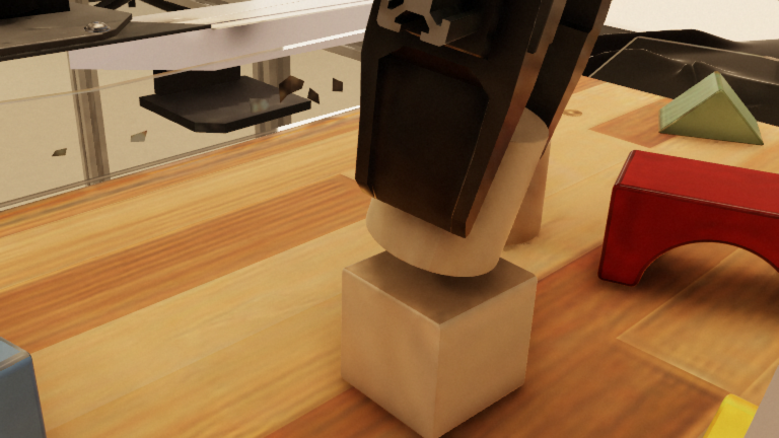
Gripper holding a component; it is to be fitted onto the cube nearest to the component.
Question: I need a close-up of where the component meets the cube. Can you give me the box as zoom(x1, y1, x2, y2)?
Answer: zoom(210, 48, 600, 438)
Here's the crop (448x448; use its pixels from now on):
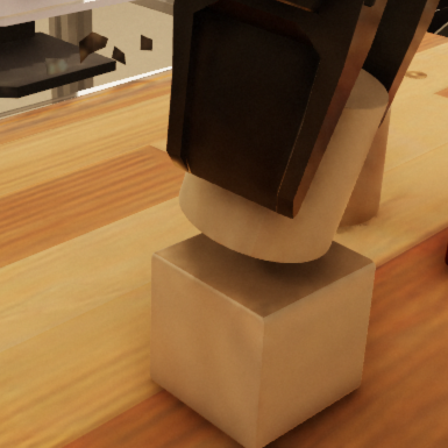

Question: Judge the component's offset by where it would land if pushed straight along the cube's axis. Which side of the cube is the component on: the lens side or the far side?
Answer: the far side

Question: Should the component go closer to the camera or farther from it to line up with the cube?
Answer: Closer

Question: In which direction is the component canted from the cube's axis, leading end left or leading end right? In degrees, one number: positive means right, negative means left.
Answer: -14

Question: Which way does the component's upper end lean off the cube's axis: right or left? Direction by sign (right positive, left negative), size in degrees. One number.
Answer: 14

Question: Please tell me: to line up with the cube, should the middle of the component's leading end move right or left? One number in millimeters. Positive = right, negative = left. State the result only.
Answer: 2

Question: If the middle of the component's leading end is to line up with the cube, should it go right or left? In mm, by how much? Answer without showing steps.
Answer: right, 2 mm

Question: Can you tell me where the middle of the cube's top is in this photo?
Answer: (263, 255)

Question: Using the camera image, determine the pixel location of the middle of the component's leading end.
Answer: (254, 218)

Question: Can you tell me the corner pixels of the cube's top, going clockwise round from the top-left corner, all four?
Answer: (148, 250), (263, 204), (378, 260), (263, 318)

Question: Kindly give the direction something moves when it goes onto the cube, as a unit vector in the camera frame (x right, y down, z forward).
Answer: [-0.03, 0.90, 0.44]

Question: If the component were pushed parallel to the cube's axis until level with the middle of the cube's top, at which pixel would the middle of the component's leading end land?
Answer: (252, 249)
